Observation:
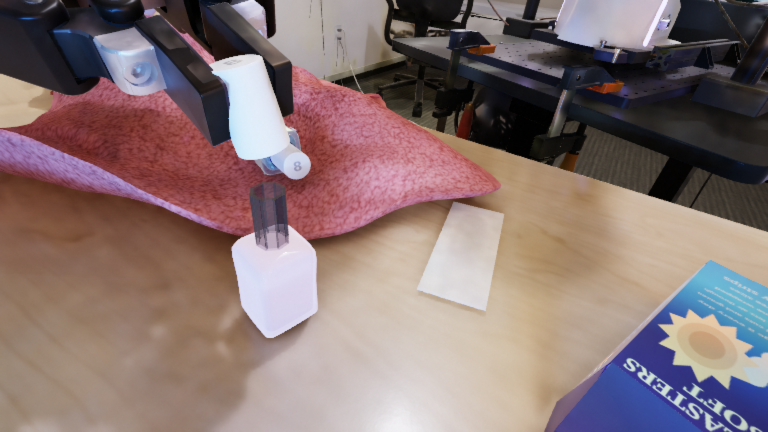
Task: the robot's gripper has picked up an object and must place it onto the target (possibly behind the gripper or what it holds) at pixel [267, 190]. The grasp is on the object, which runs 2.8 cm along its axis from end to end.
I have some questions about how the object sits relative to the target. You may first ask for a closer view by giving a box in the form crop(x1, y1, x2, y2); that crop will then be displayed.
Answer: crop(160, 40, 370, 250)
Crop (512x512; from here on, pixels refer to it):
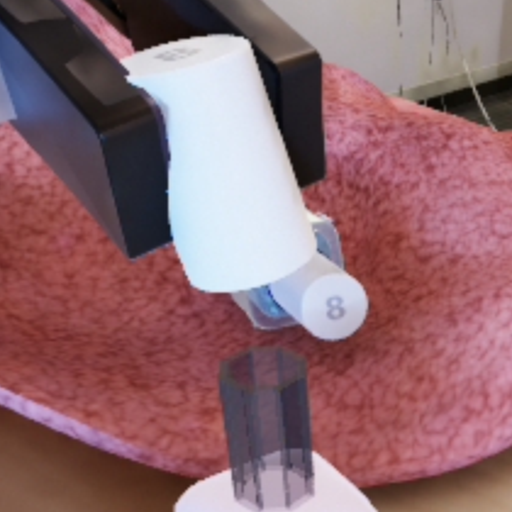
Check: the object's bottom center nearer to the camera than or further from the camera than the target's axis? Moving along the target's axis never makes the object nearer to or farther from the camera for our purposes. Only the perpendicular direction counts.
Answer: Nearer
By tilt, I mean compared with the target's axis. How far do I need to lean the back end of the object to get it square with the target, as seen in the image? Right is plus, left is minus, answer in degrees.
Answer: 13°
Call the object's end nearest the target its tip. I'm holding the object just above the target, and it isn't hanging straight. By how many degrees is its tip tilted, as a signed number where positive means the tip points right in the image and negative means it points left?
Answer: 13°
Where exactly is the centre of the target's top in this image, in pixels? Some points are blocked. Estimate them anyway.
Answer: (262, 367)
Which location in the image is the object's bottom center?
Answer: (253, 260)
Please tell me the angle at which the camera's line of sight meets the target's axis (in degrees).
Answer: 59
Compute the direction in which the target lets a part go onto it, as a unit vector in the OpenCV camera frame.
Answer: [-0.09, 0.82, 0.57]
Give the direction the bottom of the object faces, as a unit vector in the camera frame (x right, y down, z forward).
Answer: [0.14, 0.79, 0.60]
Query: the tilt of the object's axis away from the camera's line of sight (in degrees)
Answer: 68
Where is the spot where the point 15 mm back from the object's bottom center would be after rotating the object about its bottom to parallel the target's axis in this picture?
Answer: (242, 153)
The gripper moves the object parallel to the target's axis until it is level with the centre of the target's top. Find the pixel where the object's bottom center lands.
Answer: (265, 377)
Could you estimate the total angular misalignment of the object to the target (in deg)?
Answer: 13
